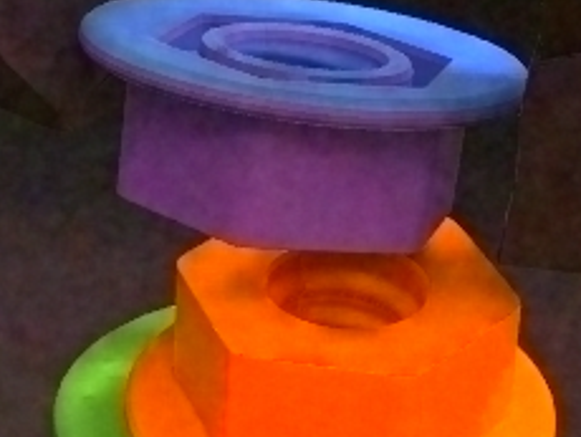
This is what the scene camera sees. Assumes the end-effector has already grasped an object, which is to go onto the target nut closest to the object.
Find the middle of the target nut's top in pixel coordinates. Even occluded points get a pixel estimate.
(347,280)
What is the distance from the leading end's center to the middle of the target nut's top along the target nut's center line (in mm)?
4 mm
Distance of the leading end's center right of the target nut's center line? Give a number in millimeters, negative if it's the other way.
-5
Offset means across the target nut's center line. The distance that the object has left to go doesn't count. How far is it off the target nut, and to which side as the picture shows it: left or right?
5 mm to the left
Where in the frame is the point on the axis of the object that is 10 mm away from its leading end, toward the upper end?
(302,77)
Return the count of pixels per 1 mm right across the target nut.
13.0
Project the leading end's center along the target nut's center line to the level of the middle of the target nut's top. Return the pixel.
(284,250)
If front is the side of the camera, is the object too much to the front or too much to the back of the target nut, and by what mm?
Too much to the back, 4 mm.
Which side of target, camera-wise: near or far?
Far.
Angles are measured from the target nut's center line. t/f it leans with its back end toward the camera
false
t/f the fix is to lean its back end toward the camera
true
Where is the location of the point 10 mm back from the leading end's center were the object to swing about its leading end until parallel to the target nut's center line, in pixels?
(291,87)
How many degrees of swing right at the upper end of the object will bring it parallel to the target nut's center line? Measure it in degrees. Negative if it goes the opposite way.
-4
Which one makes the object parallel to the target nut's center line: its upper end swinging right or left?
Left
